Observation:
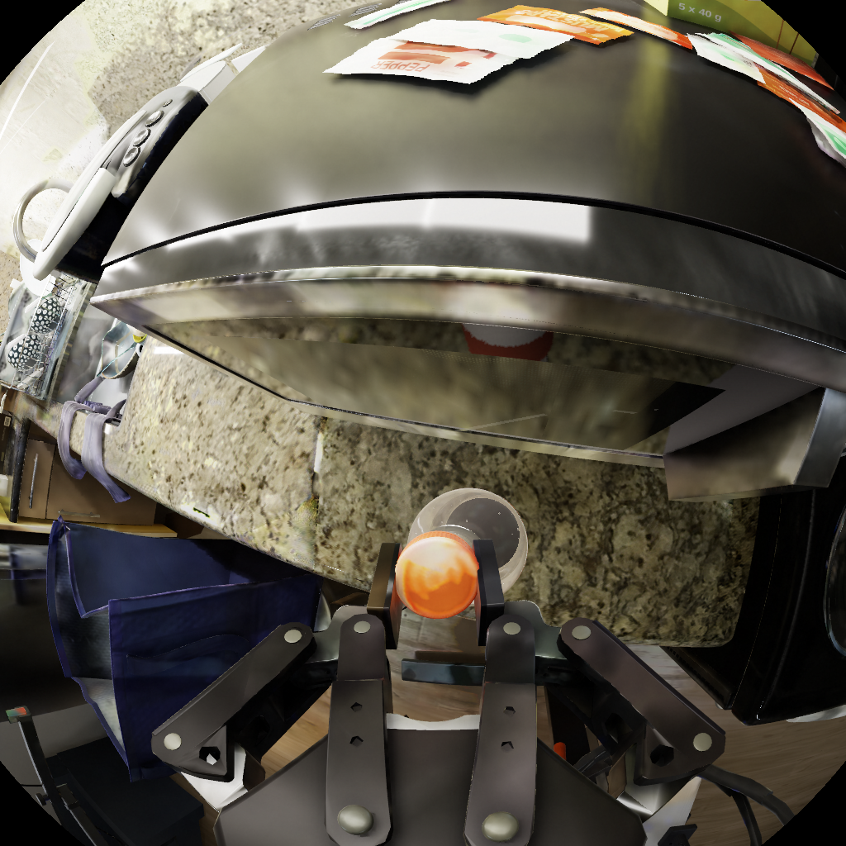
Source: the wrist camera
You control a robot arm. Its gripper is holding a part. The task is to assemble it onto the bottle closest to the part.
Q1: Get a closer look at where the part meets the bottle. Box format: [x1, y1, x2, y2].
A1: [360, 480, 520, 640]
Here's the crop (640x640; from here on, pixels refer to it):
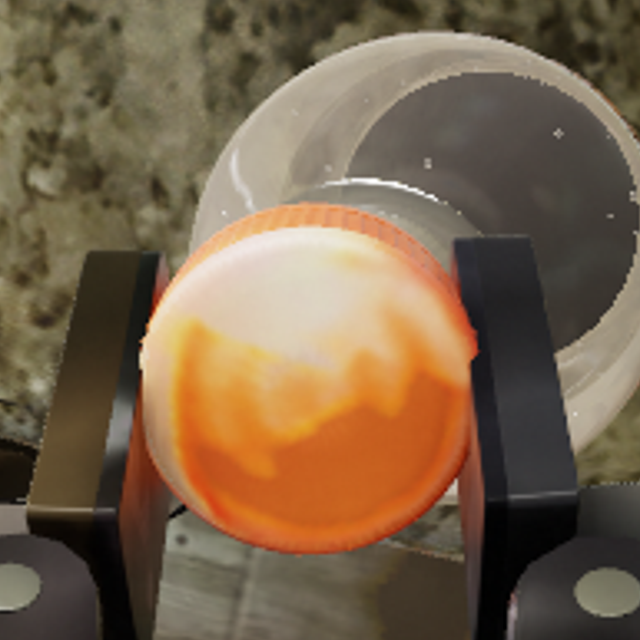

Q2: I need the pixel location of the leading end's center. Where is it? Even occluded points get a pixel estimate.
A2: (311, 358)

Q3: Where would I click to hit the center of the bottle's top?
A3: (362, 325)

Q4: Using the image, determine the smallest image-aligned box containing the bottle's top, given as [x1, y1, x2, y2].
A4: [217, 178, 513, 466]

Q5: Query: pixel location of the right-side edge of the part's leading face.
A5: (471, 354)

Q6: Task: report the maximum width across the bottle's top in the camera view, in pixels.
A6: 296 px

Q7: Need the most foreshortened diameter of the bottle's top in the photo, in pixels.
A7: 285 px

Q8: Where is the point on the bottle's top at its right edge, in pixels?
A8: (513, 325)

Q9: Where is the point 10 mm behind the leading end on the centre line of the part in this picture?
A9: (310, 380)

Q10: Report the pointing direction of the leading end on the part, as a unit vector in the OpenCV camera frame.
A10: [0.05, 0.20, 0.98]

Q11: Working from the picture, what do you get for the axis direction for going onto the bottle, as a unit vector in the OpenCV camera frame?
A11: [0.24, 0.22, 0.95]

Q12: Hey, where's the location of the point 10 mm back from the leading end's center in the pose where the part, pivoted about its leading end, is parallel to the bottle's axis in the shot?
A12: (287, 376)

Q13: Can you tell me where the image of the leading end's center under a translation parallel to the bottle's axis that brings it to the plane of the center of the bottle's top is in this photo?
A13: (363, 317)

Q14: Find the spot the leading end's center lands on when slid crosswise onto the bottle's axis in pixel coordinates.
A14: (310, 366)

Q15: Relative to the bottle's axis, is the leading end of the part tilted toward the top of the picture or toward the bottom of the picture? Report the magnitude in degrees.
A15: Up, 2°

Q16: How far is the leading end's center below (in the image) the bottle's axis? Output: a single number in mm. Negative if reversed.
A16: -0.8

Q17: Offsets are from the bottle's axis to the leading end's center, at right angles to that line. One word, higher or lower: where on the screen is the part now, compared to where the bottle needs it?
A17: higher
